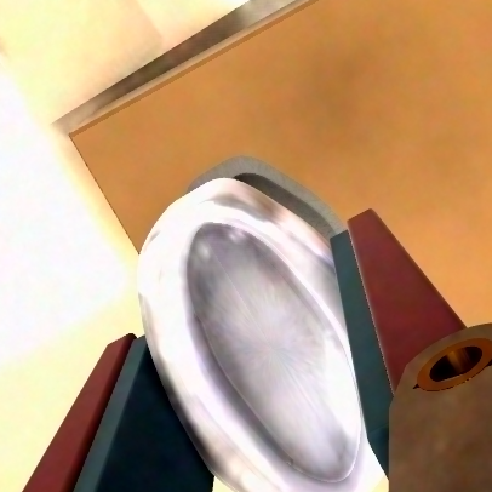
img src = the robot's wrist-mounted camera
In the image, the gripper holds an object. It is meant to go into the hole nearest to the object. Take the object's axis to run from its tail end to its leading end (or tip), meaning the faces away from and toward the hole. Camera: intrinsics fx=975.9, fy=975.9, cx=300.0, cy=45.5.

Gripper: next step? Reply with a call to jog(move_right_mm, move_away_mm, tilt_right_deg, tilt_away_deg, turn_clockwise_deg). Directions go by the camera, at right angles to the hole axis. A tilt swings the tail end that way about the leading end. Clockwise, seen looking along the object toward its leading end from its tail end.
jog(1.5, 13.6, 0, 2, 0)
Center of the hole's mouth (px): (282, 282)
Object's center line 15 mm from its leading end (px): (273, 368)
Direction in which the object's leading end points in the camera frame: [-0.02, -0.06, 1.00]
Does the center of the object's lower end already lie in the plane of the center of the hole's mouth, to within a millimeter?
No
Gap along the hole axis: 59.2 mm
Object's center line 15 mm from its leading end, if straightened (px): (272, 371)
